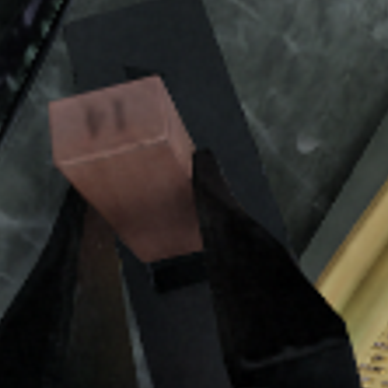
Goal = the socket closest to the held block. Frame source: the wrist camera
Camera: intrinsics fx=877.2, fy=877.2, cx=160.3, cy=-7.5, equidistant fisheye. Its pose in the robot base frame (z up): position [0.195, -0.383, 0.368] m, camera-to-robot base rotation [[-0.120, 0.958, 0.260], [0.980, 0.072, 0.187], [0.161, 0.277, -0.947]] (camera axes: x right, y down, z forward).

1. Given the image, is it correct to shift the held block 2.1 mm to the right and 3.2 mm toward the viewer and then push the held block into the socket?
Not yet. Tilt the held block's back end 8° to the right and 4° away from the viewer, pivoting on its leading end. Twist it 6° anticlockwise, as seen from its back end. Then make that move, and push it straight in.
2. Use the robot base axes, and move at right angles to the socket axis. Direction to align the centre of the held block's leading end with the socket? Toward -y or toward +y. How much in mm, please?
2.3 mm +y
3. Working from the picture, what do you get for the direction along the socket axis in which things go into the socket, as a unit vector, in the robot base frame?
[0.79, 0.29, -0.54]
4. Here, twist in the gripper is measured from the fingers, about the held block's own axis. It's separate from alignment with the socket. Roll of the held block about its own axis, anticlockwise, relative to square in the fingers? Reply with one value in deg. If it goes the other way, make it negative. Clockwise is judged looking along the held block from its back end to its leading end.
-2
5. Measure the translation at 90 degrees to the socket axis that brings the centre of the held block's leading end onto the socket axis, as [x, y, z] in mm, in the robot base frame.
[1.1, 2.3, 2.8]
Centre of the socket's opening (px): [193, 255]
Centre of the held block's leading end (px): [180, 229]
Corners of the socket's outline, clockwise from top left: [140, 241], [230, 216], [247, 269], [155, 295]
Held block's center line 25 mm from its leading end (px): [161, 200]
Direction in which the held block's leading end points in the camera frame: [0.22, 0.54, 0.81]
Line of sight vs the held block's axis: 21°
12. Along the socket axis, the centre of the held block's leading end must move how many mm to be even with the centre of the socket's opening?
Can't tell exactly at this size: probably 3 to 30 mm. A closer look would help.
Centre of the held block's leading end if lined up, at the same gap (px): [190, 238]
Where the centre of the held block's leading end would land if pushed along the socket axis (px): [184, 247]
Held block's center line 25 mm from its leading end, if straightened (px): [172, 191]
